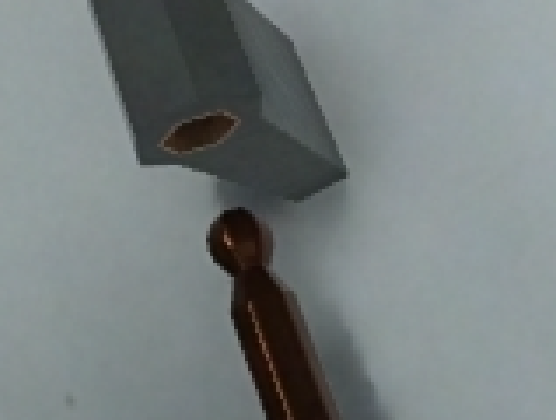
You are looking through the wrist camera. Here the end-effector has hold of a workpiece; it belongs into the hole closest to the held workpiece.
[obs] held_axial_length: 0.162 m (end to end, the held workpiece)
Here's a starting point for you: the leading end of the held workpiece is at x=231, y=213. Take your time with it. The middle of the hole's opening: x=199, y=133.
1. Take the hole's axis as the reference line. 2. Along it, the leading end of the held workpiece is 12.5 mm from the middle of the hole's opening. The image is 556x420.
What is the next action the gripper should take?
It's lined up and straight, so push it straight in.

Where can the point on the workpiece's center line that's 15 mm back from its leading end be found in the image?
x=267, y=319

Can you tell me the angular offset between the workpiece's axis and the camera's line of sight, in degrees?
71

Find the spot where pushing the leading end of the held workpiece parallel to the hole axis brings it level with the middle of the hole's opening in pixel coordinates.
x=201, y=132

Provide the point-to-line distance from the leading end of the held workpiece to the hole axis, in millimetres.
0
